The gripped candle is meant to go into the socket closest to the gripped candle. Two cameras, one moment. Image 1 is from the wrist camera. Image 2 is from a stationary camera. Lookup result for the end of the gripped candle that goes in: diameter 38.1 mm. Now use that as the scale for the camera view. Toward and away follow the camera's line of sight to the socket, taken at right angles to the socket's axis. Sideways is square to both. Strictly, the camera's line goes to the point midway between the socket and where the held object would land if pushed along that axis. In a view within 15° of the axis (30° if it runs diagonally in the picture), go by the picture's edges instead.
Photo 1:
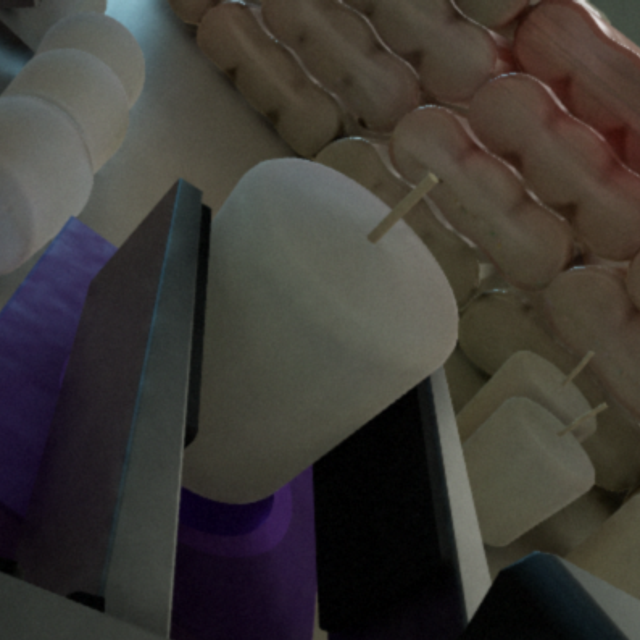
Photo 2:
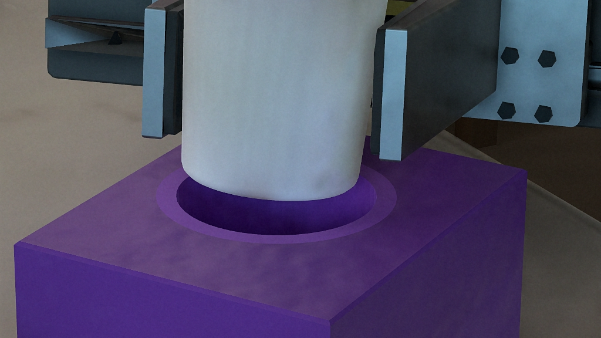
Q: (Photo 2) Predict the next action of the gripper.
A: Swing the gripped candle's tail end 5° to the left and 6° toward the viewer, pivoting on its bottom. Shift the gripped candle 1.4 mm to the right and 1.3 mm away from the viewer. Then guide it straight in.
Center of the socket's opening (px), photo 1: [181, 439]
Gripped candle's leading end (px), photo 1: [200, 419]
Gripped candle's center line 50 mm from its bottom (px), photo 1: [397, 211]
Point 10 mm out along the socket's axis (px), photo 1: [216, 400]
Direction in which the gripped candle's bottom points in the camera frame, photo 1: [-0.53, 0.58, 0.62]
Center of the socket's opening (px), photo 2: [276, 194]
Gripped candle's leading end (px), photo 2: [269, 177]
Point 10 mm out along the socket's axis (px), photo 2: [276, 146]
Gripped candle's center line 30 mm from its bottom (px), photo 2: [283, 26]
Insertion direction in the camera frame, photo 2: [-0.01, 0.92, 0.38]
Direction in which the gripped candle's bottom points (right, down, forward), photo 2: [-0.09, 0.96, 0.27]
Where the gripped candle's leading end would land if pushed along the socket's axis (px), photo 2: [269, 197]
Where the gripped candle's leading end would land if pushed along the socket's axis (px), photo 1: [186, 435]
